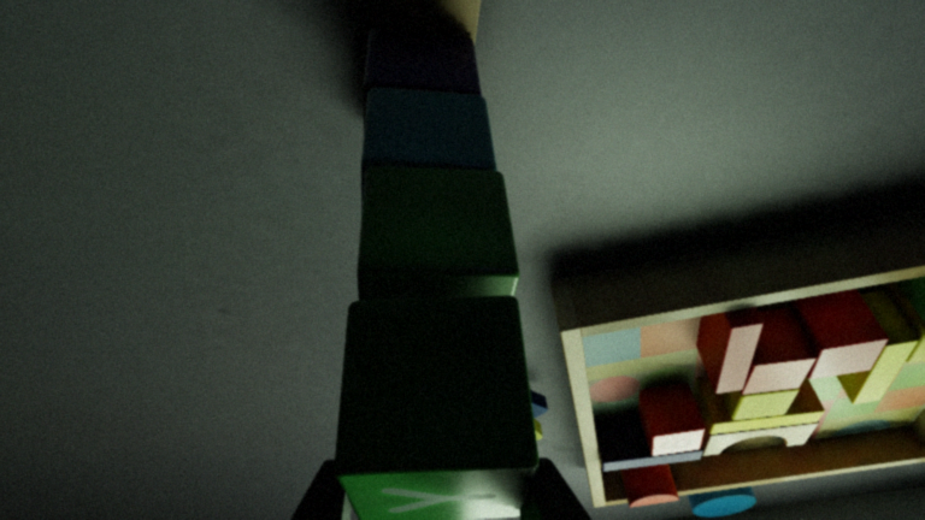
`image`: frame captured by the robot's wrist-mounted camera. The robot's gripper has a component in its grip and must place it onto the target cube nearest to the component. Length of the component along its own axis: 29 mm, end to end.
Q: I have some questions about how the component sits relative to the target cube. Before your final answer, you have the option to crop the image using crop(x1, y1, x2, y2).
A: crop(190, 120, 590, 520)
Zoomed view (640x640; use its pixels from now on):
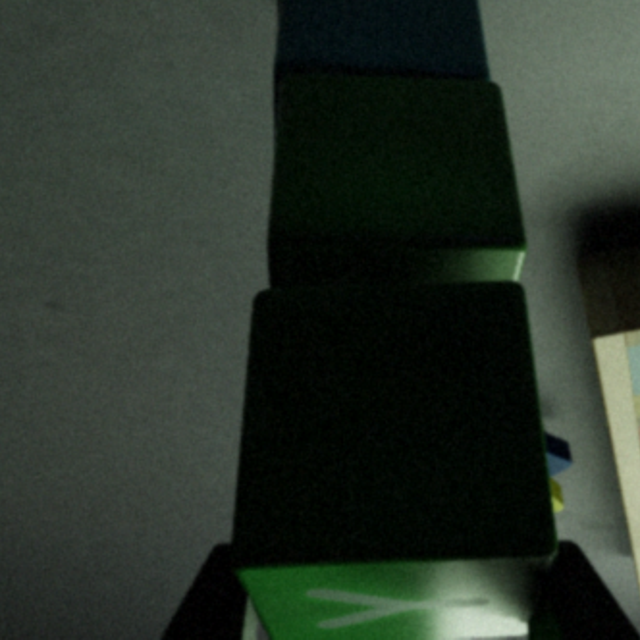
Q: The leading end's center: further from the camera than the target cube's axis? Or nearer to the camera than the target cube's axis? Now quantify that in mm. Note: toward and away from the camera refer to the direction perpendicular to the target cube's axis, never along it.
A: further, 0.3 mm
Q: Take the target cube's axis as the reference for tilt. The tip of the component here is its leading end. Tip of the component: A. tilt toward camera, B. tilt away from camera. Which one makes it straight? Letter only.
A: B
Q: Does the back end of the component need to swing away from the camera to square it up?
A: No
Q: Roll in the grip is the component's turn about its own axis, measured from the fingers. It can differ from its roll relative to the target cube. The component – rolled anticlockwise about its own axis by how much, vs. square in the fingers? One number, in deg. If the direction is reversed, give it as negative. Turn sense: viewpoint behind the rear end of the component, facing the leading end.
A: 5
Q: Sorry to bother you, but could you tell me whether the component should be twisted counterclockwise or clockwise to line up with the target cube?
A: Clockwise
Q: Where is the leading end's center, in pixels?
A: [393, 349]
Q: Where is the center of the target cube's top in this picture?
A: [392, 321]
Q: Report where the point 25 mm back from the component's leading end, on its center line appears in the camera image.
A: [398, 563]
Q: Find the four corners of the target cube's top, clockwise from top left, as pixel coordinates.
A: [264, 239], [532, 244], [495, 386], [274, 386]
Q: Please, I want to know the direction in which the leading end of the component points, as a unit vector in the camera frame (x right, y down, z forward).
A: [-0.05, -0.79, 0.61]
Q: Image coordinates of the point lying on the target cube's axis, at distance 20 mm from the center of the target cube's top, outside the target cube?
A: [397, 473]
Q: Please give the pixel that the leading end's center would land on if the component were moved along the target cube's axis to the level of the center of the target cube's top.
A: [392, 323]
